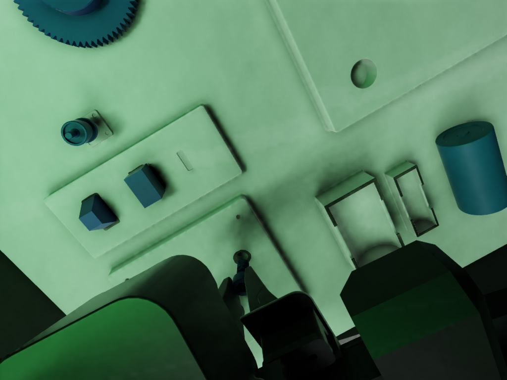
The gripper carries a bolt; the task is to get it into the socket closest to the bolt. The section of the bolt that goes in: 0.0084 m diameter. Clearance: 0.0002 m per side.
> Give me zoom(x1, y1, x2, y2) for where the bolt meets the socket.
zoom(190, 210, 290, 310)
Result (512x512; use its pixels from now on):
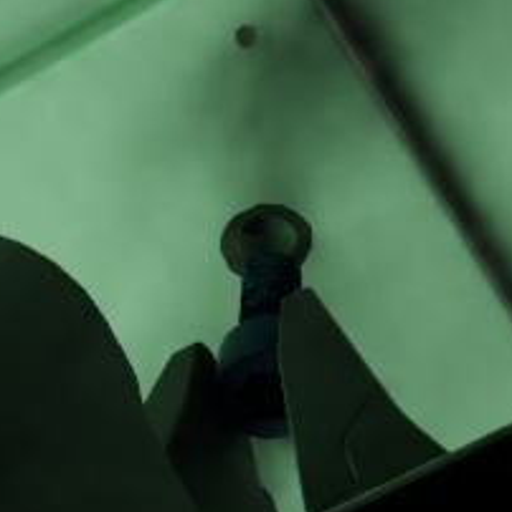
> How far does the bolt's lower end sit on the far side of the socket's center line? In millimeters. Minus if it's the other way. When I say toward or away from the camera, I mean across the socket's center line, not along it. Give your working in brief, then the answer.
Leading end at [272, 275], socket at [266, 243]
Gap along the axis ≈ 4.4 mm
Pushed straight in, it lands at [268, 259]
Its miss has a component of 15.6 px away from the camera
Scale that way ≈ 6.16 px/mm
Offset = 15.6 / 6.16 = 2.5 mm
Answer: 2.5
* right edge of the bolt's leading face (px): [301, 271]
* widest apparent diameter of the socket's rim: 63 px
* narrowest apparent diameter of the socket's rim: 54 px
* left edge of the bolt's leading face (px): [242, 279]
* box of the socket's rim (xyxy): [235, 216, 297, 270]
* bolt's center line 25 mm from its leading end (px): [269, 382]
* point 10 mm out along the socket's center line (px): [273, 281]
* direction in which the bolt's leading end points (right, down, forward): [-0.02, -0.31, 0.95]
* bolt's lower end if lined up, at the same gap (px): [269, 260]
